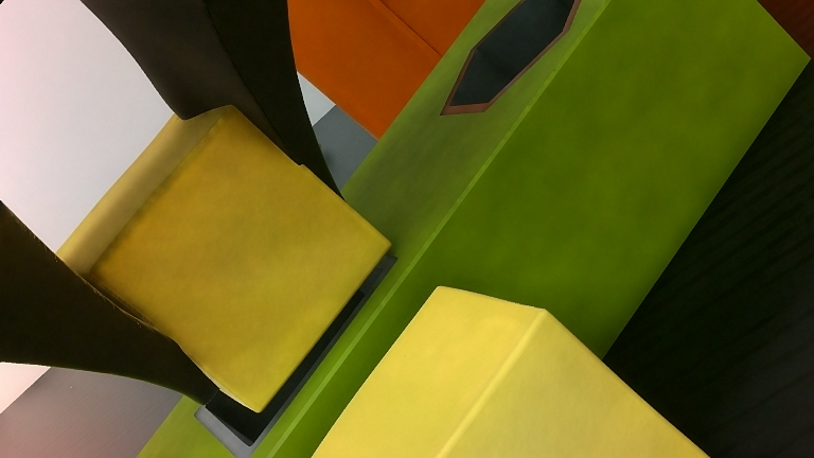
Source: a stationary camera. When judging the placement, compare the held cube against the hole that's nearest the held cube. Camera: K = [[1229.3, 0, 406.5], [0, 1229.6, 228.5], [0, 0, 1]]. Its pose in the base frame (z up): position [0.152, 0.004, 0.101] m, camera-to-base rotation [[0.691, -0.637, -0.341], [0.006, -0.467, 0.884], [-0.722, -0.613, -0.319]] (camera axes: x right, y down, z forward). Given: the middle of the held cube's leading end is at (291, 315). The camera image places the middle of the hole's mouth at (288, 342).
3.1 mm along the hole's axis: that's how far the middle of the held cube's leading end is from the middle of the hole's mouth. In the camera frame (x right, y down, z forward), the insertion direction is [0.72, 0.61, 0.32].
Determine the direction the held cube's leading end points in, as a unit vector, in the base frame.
[-0.07, 0.04, -1.00]
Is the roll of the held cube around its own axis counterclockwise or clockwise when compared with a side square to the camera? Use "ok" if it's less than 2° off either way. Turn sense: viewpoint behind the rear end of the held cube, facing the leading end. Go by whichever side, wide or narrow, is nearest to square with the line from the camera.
Counterclockwise
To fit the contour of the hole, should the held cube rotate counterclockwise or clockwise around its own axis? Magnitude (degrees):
Clockwise, 2°
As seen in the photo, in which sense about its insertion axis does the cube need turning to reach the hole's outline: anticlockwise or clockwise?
clockwise
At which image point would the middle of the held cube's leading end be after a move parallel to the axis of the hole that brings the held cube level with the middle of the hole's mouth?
(305, 326)
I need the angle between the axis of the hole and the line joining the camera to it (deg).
72°
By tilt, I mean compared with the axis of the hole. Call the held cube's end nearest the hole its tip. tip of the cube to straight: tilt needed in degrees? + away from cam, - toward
-4°
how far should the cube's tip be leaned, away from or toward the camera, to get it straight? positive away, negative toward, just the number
-4°
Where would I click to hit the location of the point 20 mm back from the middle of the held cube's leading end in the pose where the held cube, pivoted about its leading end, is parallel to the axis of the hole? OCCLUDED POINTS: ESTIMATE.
(199, 242)
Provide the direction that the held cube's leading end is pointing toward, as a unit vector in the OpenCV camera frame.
[0.67, 0.64, 0.37]
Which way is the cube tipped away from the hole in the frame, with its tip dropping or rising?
dropping
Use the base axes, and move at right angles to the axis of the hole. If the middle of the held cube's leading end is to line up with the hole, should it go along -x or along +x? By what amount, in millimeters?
-x, 4.4 mm
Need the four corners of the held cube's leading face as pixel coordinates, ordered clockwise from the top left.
(317, 230), (394, 245), (260, 416), (199, 378)
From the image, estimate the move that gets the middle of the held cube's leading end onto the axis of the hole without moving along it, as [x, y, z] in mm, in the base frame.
[-4.4, -0.2, 0.0]
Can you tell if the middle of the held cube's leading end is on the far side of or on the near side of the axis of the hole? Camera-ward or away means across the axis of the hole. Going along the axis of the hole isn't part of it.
Near side
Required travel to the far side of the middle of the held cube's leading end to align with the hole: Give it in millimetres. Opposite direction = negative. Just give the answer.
1.9
